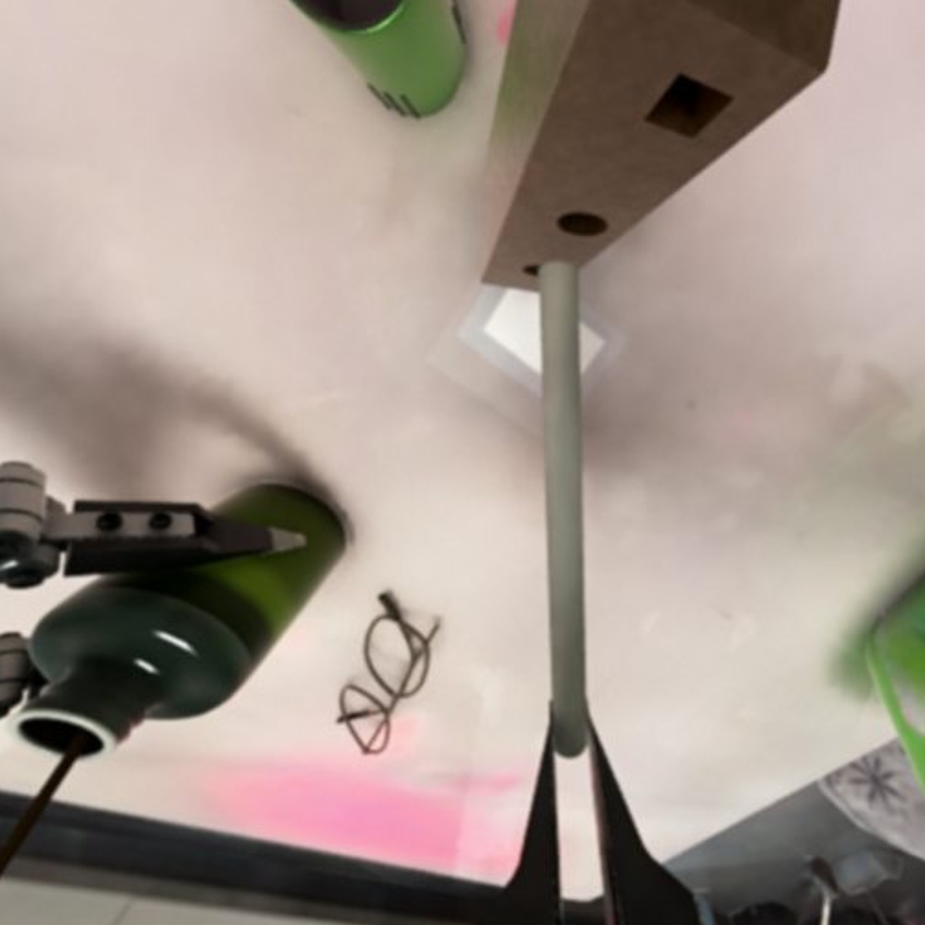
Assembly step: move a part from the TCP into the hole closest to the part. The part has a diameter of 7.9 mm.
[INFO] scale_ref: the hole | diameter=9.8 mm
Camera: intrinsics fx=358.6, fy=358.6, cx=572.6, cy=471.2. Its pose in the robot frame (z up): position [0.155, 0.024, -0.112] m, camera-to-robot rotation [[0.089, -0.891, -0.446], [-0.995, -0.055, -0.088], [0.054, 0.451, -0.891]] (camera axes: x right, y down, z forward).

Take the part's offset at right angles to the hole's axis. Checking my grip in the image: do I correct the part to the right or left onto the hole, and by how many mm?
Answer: Right, 4.1 mm
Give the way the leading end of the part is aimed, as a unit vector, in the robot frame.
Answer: [0.93, 0.09, -0.35]
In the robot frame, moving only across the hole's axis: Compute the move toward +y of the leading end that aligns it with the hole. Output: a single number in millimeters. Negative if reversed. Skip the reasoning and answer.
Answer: -4.0
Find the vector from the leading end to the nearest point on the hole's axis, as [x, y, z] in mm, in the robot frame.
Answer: [0.5, -4.0, 1.9]
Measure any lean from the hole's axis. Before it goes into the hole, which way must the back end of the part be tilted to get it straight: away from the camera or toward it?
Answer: The back end must be tilted 7° away from the camera.
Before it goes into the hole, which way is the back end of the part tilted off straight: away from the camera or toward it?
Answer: The back end is tilted 7° toward the camera.
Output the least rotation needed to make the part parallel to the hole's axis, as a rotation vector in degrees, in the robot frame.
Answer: [-1, -7, -5]
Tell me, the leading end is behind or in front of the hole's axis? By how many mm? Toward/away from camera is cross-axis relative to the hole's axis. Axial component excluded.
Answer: Behind, 1.8 mm
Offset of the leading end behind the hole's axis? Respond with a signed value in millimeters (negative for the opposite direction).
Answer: 1.8
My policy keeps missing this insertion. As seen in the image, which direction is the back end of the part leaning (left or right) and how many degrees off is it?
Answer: Right, 5 degrees
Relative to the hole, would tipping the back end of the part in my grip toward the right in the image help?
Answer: No
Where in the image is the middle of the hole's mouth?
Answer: [582, 225]
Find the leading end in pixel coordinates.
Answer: [558, 268]
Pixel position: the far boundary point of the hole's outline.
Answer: [581, 235]
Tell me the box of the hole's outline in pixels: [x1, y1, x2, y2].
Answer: [556, 212, 608, 236]
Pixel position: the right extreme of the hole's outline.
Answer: [608, 227]
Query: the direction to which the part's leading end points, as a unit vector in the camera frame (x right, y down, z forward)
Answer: [-0.02, -0.99, -0.11]
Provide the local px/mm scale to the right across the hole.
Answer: 5.3
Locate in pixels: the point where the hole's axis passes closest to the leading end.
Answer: [579, 267]
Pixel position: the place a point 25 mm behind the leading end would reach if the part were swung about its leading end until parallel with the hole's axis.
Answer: [550, 396]
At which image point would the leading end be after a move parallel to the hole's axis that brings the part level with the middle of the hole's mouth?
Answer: [560, 227]
